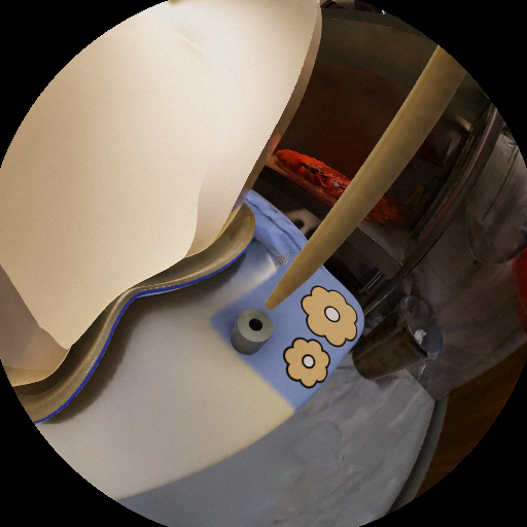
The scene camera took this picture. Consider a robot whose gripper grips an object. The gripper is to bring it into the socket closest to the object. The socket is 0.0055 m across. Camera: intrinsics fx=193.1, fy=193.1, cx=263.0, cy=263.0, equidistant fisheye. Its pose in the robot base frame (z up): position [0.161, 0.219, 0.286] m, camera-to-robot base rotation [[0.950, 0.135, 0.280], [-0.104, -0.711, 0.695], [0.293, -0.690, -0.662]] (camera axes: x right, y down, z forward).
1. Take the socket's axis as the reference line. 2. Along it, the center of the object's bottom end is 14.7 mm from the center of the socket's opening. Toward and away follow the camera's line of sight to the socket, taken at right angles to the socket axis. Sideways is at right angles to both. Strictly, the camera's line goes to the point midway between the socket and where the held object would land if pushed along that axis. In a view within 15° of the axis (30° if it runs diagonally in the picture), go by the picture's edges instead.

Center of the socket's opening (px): (255, 324)
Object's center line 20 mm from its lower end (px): (299, 272)
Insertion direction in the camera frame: [-0.29, 0.69, 0.66]
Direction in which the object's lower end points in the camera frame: [-0.36, 0.59, 0.72]
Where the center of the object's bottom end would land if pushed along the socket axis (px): (257, 325)
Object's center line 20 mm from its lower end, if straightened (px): (293, 264)

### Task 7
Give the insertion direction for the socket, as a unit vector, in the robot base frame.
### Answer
[0.00, 0.00, -1.00]

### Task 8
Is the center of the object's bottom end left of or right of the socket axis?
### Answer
Right

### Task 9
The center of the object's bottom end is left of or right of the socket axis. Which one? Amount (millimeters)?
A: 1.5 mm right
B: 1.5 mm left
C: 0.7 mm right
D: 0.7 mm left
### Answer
C

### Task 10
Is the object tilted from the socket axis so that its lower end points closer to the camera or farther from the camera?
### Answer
Farther

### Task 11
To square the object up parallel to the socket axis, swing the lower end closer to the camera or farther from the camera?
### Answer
Closer

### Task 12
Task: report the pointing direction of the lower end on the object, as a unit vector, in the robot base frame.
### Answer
[-0.06, 0.12, -0.99]

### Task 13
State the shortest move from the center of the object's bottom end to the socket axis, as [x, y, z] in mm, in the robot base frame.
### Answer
[-0.6, 0.4, 0.0]
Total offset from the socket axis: 0.7 mm
